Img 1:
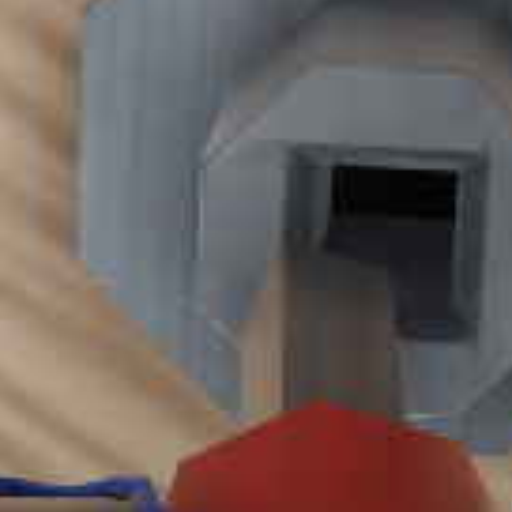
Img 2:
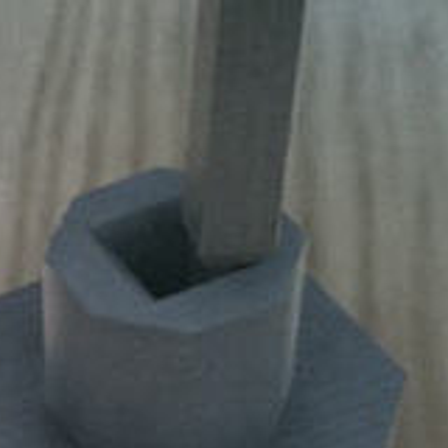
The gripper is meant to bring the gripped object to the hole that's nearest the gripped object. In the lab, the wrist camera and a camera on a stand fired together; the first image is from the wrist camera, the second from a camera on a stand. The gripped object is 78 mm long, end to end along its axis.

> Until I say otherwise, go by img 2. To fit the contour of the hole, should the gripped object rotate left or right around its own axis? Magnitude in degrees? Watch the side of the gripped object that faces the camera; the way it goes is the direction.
Right, 17 deg

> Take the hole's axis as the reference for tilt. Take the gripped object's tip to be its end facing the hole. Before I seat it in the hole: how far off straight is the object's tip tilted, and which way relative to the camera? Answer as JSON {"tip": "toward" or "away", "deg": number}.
{"tip": "toward", "deg": 7}

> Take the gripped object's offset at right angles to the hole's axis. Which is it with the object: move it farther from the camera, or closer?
Move it farther from the camera, 2 mm.

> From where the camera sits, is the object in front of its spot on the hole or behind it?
in front

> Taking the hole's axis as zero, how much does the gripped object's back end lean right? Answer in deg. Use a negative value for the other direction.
1

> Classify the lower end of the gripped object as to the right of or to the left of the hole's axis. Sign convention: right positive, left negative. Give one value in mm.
5

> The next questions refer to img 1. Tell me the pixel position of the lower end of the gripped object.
(315, 293)

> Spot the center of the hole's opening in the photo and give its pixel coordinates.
(383, 243)

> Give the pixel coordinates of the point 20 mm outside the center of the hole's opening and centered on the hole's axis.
(367, 353)

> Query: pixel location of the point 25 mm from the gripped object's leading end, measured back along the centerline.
(324, 481)

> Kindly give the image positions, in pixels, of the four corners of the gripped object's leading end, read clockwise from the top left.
(281, 229), (386, 261), (349, 356), (245, 325)

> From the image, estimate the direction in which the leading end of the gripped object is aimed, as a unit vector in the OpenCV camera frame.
[-0.09, -0.33, 0.94]

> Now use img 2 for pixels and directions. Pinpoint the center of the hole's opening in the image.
(174, 244)

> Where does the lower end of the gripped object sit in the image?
(226, 249)

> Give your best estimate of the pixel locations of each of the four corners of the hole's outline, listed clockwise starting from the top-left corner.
(90, 230), (196, 192), (260, 258), (150, 299)

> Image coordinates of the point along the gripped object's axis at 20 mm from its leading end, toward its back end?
(245, 61)

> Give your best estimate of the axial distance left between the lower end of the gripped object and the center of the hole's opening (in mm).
1 mm

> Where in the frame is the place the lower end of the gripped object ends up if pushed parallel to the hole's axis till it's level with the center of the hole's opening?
(226, 257)

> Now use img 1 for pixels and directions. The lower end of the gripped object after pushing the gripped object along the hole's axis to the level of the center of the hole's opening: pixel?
(316, 288)

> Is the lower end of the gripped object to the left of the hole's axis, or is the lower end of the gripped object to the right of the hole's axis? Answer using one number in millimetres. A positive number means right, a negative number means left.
-4
